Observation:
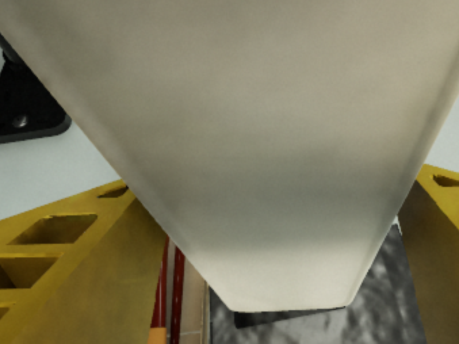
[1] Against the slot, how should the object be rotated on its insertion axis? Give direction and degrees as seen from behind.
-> Anticlockwise 7°
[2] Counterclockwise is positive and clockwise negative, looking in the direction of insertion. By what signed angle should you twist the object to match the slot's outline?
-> +7°
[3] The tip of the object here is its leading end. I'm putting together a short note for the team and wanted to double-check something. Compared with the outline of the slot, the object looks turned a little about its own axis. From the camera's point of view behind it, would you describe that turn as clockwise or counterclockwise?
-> Clockwise
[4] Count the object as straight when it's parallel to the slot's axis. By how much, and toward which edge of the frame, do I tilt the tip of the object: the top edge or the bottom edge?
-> 4° toward the bottom edge
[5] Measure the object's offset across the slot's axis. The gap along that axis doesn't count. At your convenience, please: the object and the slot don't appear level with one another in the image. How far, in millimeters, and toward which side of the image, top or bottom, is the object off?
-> Toward the bottom, 3 mm
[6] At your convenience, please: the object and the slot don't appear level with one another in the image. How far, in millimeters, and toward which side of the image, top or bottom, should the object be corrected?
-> Toward the top, 3 mm
